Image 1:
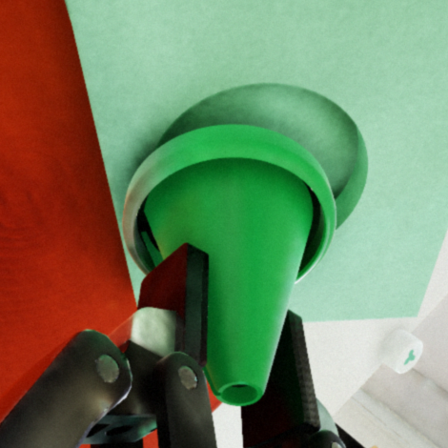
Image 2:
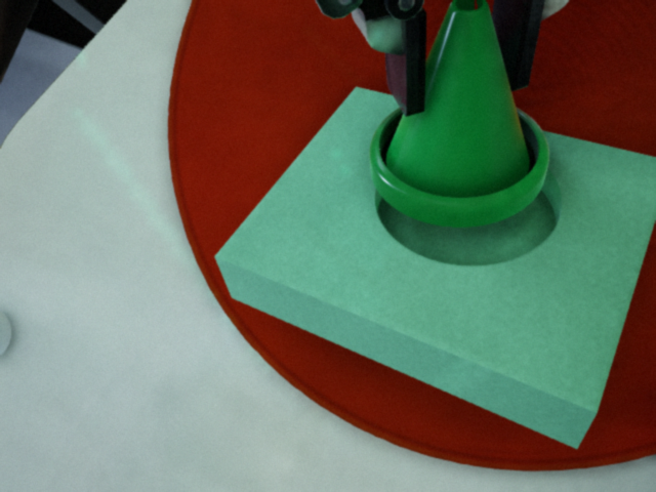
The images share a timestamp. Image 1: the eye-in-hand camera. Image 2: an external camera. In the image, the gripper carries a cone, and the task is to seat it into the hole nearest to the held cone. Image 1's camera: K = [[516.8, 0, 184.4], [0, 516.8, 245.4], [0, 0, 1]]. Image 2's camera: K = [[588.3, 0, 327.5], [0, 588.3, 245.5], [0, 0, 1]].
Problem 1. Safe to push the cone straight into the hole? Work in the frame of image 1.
No. Move the cone 11 mm right and 8 mm to the near side. Then guide it straight in.
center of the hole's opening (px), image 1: (256, 185)
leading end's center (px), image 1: (227, 215)
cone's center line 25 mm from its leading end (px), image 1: (230, 266)
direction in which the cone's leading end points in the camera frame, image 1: [0.02, -0.68, 0.73]
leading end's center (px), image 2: (455, 164)
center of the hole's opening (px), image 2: (465, 194)
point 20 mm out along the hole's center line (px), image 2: (469, 156)
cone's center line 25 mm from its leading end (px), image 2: (459, 115)
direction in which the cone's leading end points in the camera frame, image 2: [0.10, 0.64, 0.76]
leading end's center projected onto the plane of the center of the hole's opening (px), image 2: (455, 172)
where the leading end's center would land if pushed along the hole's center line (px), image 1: (226, 207)
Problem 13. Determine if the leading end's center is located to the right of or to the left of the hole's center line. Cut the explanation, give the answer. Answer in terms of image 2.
left
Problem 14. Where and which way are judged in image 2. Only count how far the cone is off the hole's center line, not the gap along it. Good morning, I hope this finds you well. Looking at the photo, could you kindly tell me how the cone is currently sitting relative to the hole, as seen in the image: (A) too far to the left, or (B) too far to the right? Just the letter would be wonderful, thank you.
A
